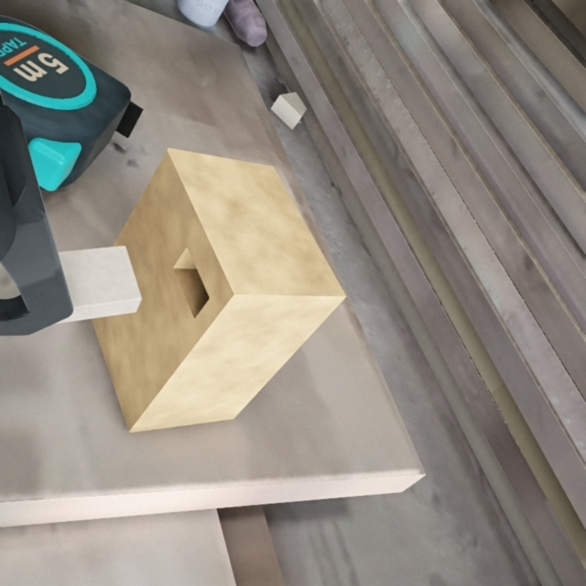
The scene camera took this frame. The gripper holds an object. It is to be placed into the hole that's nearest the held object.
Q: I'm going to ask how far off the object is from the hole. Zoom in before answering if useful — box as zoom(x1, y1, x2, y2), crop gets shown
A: zoom(0, 140, 290, 430)
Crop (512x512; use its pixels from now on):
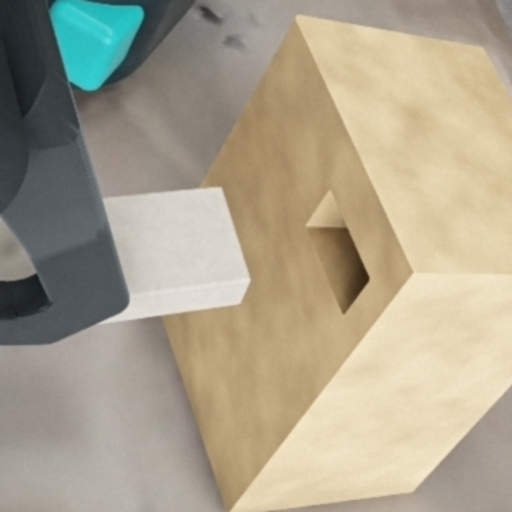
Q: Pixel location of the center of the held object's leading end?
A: (231, 244)
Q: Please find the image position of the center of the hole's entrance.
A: (336, 251)
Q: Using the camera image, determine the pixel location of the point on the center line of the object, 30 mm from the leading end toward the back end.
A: (35, 267)
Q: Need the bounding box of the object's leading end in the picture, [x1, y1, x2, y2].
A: [212, 185, 252, 305]
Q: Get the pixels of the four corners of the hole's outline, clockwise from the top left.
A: (330, 188), (370, 279), (343, 316), (305, 225)
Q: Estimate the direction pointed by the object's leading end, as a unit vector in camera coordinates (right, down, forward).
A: [0.85, -0.12, 0.51]
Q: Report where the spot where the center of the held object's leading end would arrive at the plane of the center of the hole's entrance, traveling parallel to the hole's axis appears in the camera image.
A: (335, 248)
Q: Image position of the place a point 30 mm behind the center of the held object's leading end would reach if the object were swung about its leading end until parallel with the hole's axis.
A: (44, 239)
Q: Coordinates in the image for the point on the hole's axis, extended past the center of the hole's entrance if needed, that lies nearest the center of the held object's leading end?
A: (233, 248)
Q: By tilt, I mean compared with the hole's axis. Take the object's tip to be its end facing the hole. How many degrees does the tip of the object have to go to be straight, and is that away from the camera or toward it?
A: 10.6°, away from the camera
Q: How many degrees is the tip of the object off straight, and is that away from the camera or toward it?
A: 10.6°, toward the camera
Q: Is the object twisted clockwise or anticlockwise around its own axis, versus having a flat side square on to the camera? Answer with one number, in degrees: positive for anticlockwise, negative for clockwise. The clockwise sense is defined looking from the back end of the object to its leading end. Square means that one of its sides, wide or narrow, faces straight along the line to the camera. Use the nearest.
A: 29.5
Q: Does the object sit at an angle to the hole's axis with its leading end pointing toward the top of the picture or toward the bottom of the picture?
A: up
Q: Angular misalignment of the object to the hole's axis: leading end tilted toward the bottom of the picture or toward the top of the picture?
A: up
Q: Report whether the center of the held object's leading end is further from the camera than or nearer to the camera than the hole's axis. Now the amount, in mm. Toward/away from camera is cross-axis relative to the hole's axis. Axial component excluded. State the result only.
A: further, 0.6 mm
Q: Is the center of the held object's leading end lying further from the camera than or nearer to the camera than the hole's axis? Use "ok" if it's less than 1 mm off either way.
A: ok
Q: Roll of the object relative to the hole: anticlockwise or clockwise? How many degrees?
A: clockwise, 7.3°
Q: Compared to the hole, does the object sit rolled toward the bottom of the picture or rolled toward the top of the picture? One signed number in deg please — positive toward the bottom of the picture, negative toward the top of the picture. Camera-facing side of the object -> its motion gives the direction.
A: 7.3
